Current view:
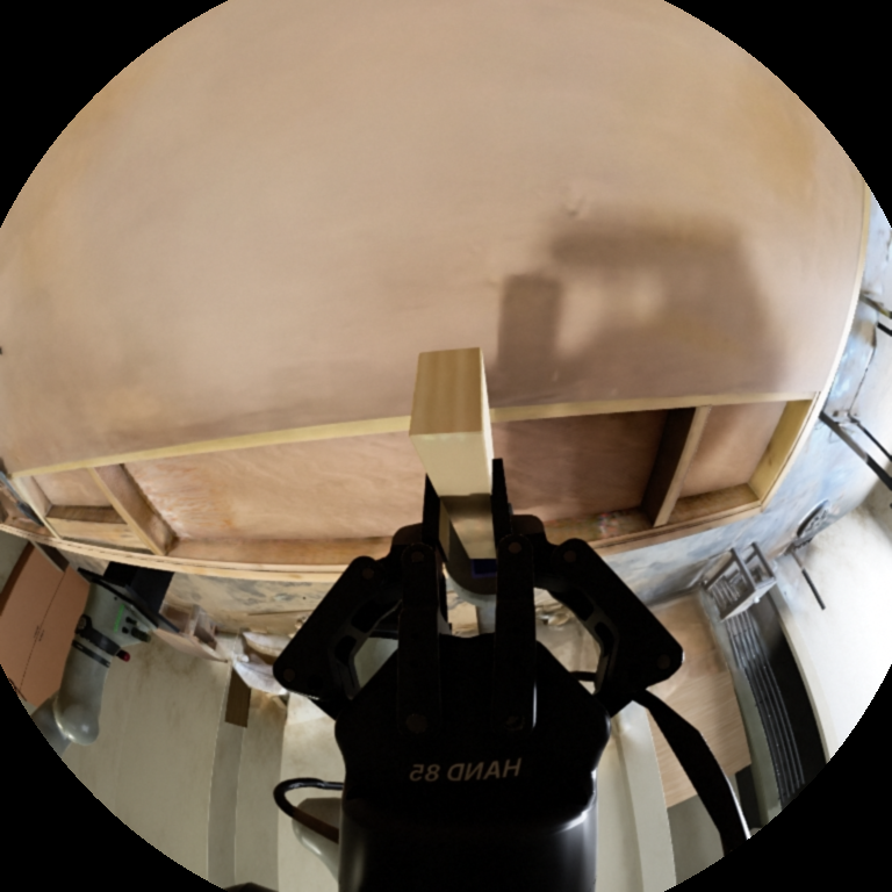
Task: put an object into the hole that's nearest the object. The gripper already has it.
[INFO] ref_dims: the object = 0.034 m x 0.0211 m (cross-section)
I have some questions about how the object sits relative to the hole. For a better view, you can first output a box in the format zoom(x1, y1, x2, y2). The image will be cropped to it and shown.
zoom(360, 400, 570, 610)
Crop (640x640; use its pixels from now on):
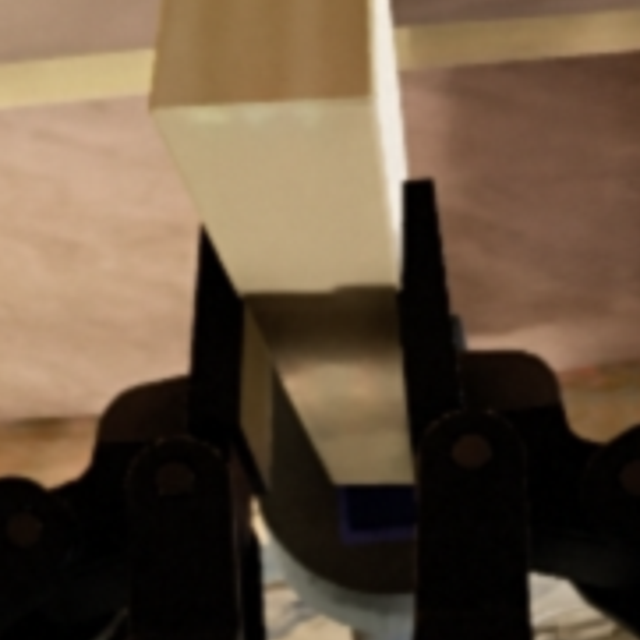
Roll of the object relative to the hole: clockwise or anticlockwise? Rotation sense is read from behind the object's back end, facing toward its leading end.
clockwise
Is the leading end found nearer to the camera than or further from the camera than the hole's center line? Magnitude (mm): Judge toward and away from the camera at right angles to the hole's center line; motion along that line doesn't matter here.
5.6 mm further
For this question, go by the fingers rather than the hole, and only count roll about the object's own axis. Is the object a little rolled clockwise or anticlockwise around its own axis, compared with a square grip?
clockwise
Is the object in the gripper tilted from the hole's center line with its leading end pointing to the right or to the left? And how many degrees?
4° right
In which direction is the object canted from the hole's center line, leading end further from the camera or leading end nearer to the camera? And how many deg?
8° further
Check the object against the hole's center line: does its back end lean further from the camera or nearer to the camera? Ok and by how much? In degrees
8° nearer
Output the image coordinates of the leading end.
[378, 414]
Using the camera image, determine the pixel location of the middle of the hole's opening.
[389, 460]
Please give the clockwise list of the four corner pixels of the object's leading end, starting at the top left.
[335, 349], [422, 346], [423, 483], [333, 484]
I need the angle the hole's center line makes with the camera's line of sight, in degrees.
21
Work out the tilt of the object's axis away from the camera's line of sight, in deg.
16
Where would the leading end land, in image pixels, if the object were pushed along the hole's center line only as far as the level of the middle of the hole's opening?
[378, 439]
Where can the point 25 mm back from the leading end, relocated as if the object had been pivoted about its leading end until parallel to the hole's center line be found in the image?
[379, 369]
